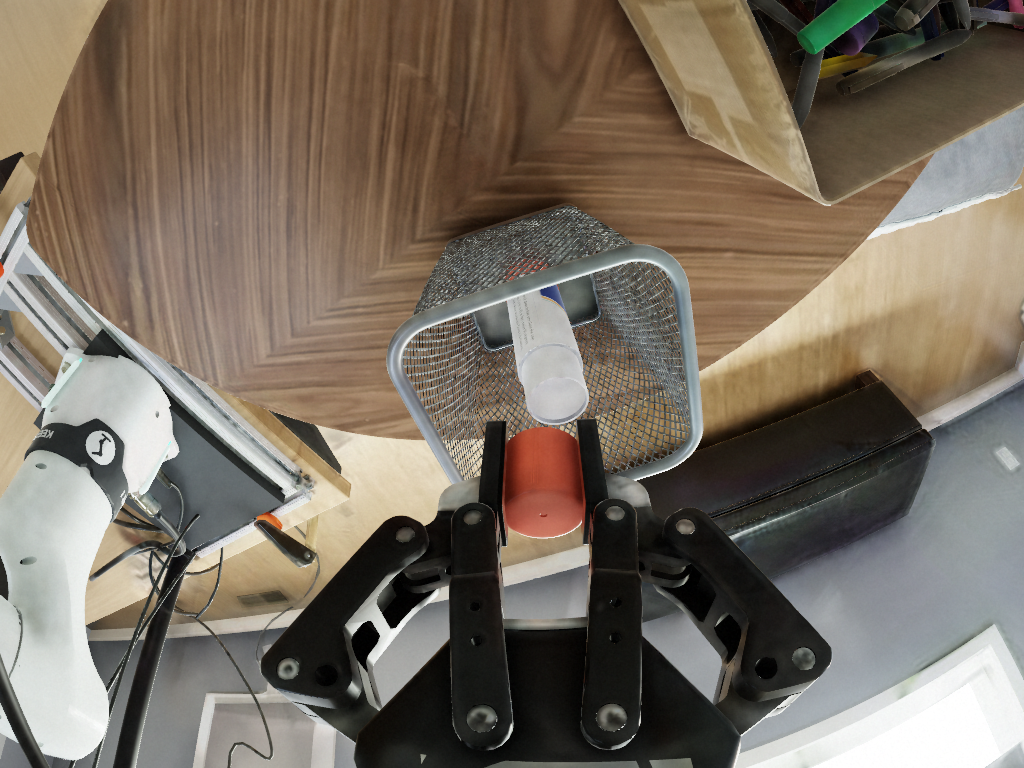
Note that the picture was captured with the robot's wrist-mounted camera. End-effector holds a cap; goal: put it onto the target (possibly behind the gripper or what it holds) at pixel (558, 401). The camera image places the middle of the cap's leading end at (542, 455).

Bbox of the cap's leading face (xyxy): [503, 426, 581, 480]
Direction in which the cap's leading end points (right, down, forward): [0.03, -0.62, 0.79]
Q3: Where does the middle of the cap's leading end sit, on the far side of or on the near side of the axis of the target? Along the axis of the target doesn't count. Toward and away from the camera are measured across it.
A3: Far side
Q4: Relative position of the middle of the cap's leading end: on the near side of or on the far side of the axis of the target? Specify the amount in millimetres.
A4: Far side, 4.5 mm
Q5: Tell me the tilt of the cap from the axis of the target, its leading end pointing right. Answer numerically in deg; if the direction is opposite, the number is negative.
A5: 6
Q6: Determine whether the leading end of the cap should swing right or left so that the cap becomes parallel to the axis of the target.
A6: Left
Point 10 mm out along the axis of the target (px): (562, 419)
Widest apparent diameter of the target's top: 63 px
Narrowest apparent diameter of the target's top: 47 px
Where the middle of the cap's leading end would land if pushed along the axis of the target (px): (535, 415)
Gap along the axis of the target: 20.4 mm
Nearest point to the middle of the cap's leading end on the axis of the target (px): (567, 440)
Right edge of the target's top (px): (589, 395)
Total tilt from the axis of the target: 7 deg
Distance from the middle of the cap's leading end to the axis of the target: 10.1 mm
